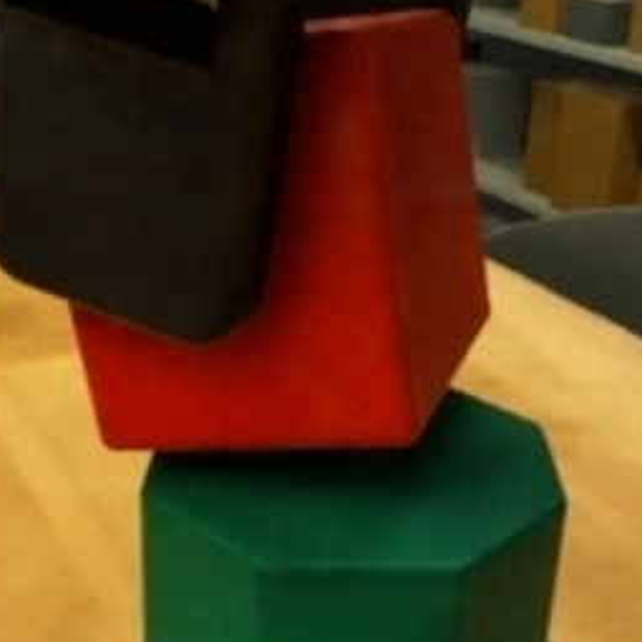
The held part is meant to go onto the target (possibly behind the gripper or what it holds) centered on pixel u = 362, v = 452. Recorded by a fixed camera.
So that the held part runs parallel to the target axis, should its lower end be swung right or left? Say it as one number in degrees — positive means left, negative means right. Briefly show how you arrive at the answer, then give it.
Lower end at (319, 380)
10 mm back along its center line: (302, 281)
If it were straight, that would be at (323, 283)
The difference has a component of 21.3 px left
At about 10.84 px/mm, that's 21.3 / 10.84 = 2.0 mm
Its top leans asin(2.0 / 10) = 12° that way, so its lower end points right
So: 12

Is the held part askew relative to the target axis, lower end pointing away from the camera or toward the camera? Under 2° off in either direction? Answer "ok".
Toward

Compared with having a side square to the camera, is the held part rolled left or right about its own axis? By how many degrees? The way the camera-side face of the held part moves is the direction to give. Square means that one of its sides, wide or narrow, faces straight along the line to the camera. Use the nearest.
Left, 23°

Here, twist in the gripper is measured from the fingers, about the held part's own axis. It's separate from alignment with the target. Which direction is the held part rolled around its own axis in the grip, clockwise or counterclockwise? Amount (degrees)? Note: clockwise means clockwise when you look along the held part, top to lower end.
Counterclockwise, 7°

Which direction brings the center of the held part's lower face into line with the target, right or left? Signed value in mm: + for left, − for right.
-4.4

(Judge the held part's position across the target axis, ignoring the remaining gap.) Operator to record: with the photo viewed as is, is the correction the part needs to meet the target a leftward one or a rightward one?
Rightward

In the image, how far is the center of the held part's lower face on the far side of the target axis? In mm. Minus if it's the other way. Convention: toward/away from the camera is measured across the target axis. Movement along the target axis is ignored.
7.0

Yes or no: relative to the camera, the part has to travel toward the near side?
Yes

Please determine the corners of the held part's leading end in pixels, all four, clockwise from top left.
(95, 457), (249, 331), (494, 320), (418, 450)

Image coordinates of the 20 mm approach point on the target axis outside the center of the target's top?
(375, 248)

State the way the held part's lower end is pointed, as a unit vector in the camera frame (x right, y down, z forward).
[0.09, 0.94, 0.33]

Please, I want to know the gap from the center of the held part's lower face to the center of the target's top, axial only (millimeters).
4.0 mm

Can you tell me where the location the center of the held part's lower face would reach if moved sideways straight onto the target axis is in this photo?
(365, 414)

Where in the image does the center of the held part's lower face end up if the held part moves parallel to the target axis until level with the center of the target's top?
(318, 417)
